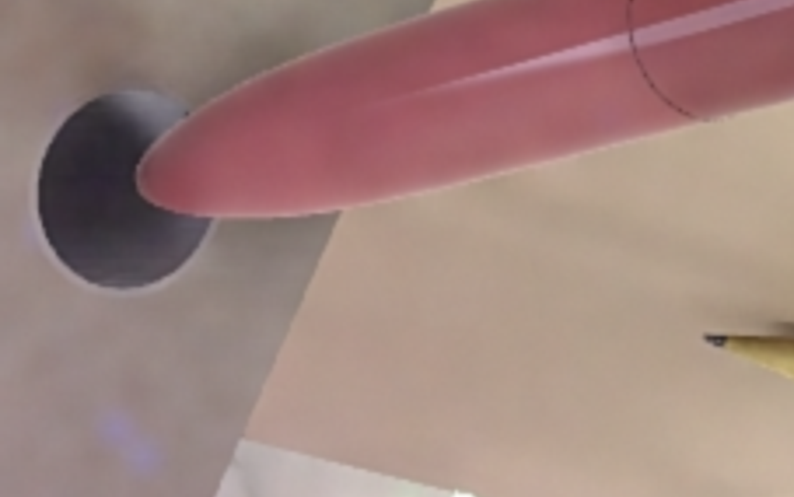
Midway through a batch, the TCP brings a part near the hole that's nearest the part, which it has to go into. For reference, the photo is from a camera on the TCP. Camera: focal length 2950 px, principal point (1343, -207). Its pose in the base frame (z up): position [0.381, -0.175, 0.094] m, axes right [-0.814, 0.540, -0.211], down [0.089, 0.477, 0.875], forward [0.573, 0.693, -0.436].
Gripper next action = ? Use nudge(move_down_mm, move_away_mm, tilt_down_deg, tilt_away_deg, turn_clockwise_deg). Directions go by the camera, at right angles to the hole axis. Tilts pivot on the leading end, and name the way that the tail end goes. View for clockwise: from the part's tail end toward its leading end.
nudge(0.6, -1.4, 8, 3, 0)

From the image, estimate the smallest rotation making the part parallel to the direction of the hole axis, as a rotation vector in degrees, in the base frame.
[0, 6, -6]

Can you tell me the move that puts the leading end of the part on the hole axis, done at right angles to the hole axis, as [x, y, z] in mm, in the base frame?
[0.0, -1.0, 1.1]

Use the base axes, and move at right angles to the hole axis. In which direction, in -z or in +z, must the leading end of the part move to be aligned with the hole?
+z

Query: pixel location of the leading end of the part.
(157, 178)

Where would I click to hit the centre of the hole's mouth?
(129, 189)

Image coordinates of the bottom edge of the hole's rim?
(127, 289)

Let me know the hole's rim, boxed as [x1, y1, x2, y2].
[37, 90, 217, 288]

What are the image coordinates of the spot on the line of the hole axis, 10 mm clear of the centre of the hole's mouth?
(221, 187)

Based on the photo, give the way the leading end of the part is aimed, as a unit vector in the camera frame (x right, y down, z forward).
[-0.78, 0.23, 0.59]

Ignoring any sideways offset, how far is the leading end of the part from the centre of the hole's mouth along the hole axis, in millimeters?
0.9 mm

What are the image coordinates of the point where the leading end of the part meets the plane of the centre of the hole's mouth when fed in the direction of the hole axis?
(149, 178)
